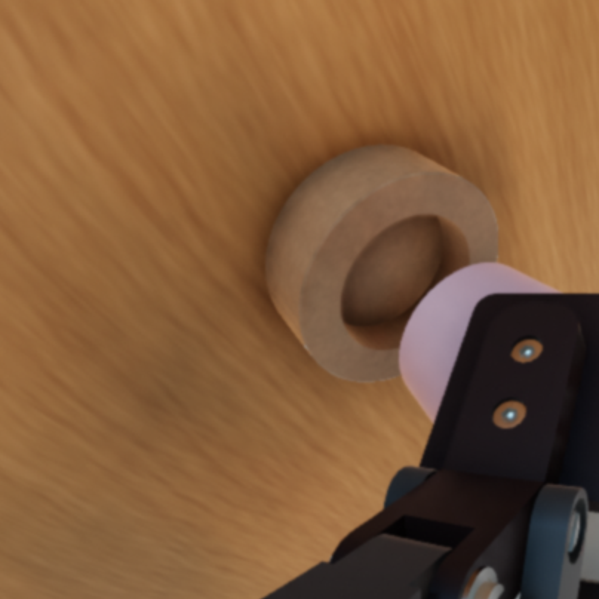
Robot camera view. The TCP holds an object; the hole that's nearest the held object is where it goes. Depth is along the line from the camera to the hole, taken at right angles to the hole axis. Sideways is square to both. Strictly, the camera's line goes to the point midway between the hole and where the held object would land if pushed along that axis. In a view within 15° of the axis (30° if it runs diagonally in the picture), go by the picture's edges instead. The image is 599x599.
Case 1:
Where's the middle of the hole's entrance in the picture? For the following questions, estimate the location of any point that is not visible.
(408, 285)
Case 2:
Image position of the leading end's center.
(469, 336)
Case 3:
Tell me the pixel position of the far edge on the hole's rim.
(445, 317)
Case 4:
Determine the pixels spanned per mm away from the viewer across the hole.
2.2
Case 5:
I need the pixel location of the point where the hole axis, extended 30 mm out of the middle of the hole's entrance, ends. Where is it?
(467, 335)
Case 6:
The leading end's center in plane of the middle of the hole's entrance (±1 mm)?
no
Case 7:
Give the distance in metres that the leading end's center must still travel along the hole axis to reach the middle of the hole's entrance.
0.0324 m
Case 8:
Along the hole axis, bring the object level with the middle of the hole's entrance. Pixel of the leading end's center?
(405, 281)
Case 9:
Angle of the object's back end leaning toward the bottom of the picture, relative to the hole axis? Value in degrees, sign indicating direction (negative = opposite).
-0.2
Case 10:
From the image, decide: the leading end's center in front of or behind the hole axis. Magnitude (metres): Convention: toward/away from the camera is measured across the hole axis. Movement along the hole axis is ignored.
in front, 0.0024 m
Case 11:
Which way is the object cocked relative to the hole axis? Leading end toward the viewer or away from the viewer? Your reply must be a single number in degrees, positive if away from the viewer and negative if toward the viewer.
5.5
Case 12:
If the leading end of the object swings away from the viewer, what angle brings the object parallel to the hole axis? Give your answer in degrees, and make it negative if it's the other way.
-5.5
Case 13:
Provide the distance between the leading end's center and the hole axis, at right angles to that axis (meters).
0.0025 m
